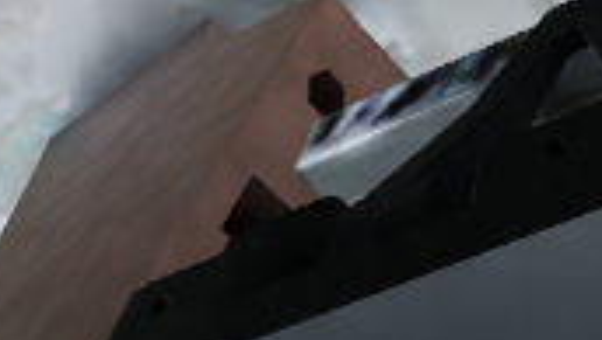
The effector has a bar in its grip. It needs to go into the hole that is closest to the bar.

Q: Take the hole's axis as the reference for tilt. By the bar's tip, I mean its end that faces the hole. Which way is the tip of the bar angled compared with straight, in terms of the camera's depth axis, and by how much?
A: Toward the camera, 8°
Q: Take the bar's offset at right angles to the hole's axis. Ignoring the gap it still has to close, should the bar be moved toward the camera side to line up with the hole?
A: No
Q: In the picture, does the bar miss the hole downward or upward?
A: It misses upward in the picture.
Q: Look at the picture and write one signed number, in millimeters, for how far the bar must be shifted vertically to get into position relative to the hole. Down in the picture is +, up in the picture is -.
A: +6.1 mm
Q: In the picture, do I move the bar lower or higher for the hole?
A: Move it lower in the picture.
